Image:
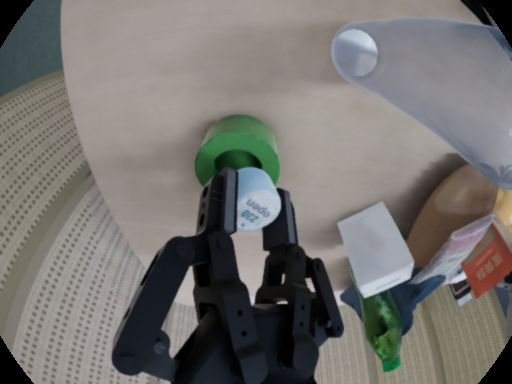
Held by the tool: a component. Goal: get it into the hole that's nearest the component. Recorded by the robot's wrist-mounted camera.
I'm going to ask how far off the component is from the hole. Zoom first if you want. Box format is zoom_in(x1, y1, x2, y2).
zoom_in(180, 120, 310, 250)
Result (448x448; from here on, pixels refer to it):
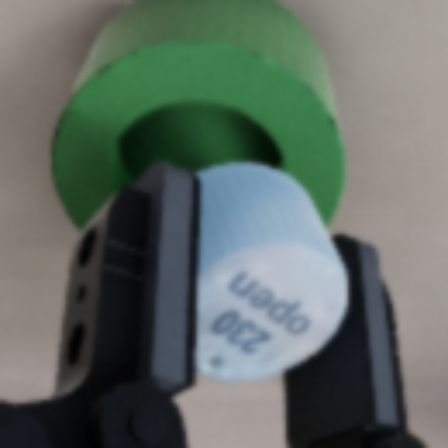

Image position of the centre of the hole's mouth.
[196, 179]

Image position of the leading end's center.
[228, 237]

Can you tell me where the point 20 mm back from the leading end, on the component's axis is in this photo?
[256, 309]

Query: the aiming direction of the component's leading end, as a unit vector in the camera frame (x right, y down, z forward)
[-0.27, -0.61, 0.74]

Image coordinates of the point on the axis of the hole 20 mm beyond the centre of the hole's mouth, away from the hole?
[190, 239]

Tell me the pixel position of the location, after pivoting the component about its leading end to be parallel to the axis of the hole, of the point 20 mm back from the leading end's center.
[225, 313]

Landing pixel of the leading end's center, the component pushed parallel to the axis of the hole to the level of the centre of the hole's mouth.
[231, 172]

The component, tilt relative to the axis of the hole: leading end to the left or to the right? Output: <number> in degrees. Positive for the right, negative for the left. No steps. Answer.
-15

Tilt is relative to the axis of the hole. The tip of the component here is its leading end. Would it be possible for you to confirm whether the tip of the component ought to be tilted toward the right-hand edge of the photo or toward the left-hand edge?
It ought to be tilted toward the right-hand edge.

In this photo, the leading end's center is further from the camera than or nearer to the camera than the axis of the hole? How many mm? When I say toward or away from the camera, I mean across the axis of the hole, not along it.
nearer, 2 mm

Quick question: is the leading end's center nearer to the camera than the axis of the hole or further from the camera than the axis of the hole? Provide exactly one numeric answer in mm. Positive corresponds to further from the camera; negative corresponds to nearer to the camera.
-2

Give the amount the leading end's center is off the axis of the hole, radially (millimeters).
8 mm
